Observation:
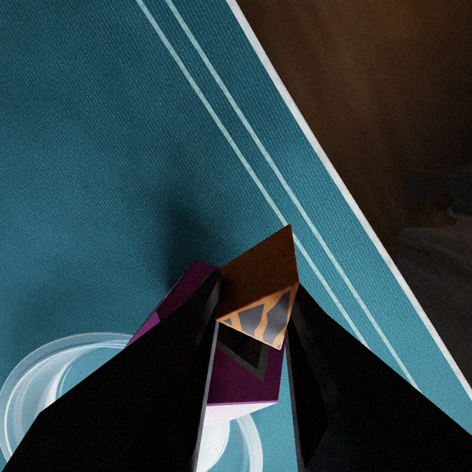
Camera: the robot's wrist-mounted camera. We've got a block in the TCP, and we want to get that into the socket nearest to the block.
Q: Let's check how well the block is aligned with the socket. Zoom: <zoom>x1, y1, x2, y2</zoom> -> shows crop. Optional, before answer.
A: <zoom>120, 200, 380, 460</zoom>
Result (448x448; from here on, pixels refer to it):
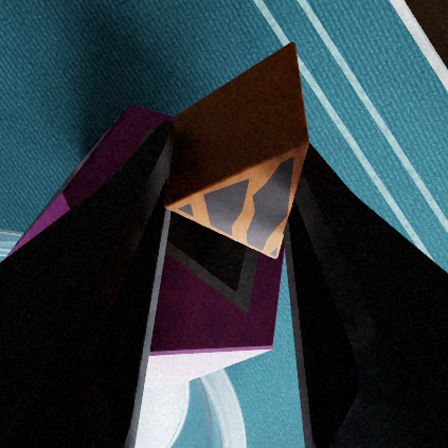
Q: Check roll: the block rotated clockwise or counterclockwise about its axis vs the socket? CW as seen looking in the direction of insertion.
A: Counterclockwise
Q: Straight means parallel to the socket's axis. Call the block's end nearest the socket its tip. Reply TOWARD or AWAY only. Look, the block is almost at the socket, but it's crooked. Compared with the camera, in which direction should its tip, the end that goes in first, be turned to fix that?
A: AWAY
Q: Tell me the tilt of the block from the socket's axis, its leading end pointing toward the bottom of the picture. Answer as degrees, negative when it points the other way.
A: -10.5
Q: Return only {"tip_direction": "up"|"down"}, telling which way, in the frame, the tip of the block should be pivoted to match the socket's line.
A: {"tip_direction": "down"}
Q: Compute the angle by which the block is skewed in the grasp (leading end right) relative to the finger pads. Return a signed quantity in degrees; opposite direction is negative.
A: -44.9
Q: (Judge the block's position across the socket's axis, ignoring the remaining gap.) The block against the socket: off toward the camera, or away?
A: toward the camera
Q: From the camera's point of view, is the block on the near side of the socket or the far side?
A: The near side.
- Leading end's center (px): (224,187)
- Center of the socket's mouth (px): (194,212)
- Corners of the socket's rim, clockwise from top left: (158,143), (252,216), (236,292), (121,206)
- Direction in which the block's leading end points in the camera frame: [-0.69, 0.48, 0.55]
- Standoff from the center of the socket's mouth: 20 mm
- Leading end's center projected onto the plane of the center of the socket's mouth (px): (185,216)
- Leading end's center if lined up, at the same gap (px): (233,182)
